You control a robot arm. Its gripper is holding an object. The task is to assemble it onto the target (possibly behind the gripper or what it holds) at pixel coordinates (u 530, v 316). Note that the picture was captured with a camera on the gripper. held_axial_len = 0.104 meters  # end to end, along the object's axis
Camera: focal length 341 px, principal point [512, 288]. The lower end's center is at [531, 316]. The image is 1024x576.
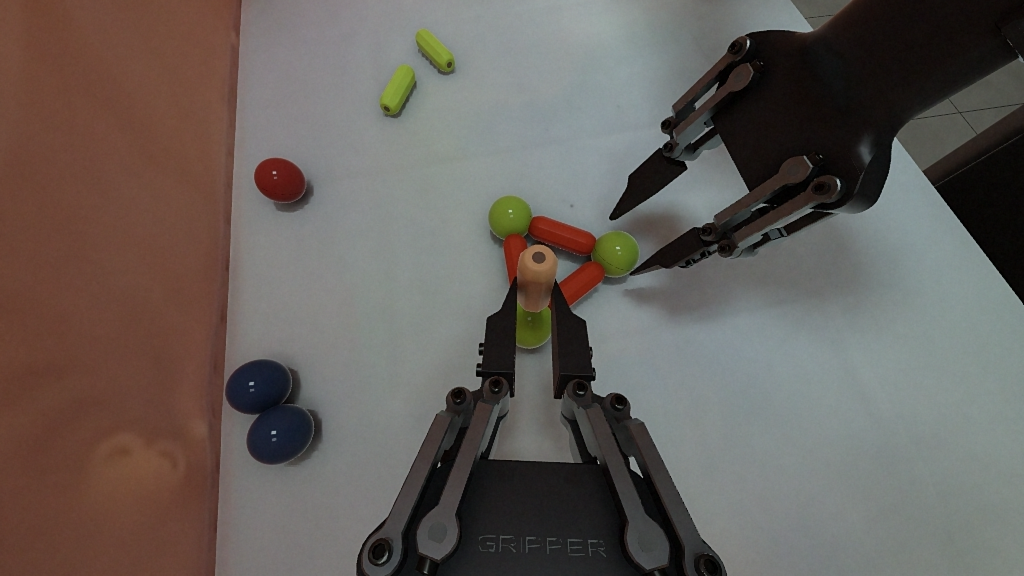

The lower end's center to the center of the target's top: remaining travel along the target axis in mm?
2 mm
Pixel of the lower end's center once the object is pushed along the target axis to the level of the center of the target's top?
[530, 316]
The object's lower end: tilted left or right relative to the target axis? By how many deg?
right, 2 degrees
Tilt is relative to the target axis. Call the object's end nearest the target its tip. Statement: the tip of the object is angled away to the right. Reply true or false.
true
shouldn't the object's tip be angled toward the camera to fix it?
no
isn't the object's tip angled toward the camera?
yes
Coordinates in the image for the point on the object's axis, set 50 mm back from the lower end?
[535, 283]
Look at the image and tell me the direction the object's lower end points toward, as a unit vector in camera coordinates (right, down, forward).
[0.01, 0.40, 0.92]
